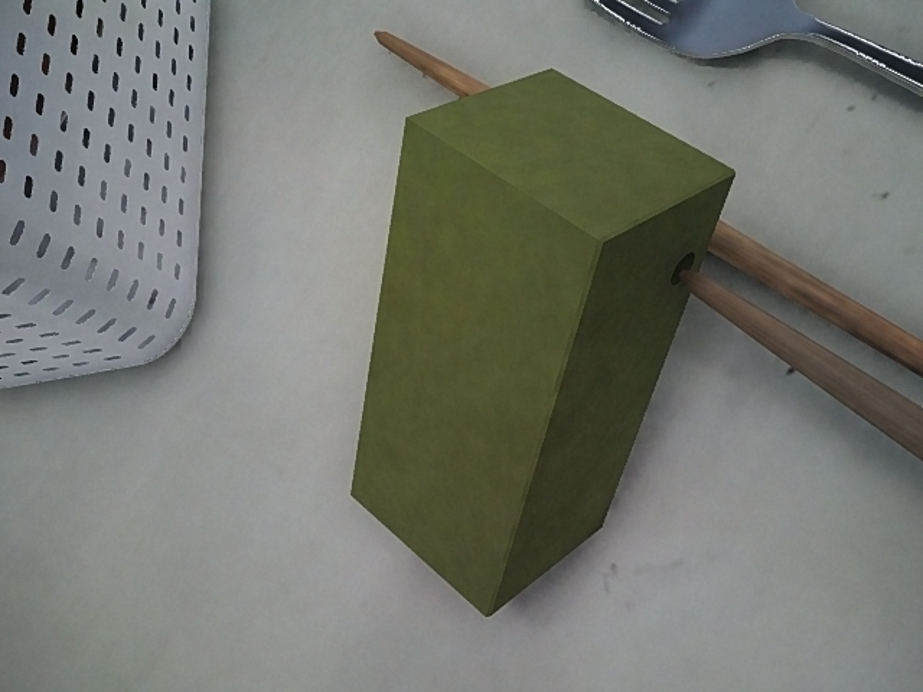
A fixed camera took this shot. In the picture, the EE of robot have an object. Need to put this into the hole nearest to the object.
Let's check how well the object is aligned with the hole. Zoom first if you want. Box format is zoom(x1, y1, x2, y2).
zoom(600, 190, 820, 410)
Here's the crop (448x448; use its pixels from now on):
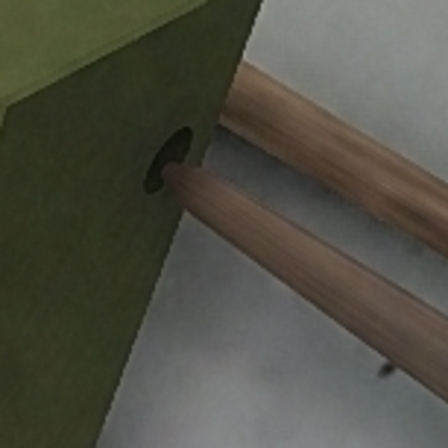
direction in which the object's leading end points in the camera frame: [-0.68, -0.55, 0.49]
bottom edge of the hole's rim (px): [146, 193]
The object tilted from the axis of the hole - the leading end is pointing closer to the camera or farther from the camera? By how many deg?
2 degrees farther
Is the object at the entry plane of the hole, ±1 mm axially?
yes
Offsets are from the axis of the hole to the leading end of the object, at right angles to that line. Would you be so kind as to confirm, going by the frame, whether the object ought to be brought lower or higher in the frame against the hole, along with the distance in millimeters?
Higher, 0.7 mm
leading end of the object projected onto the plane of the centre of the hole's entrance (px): [164, 168]
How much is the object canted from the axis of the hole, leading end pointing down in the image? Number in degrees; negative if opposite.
-1
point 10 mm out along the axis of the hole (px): [273, 226]
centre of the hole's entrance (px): [168, 160]
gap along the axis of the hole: 0.2 mm
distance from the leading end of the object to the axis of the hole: 0.7 mm
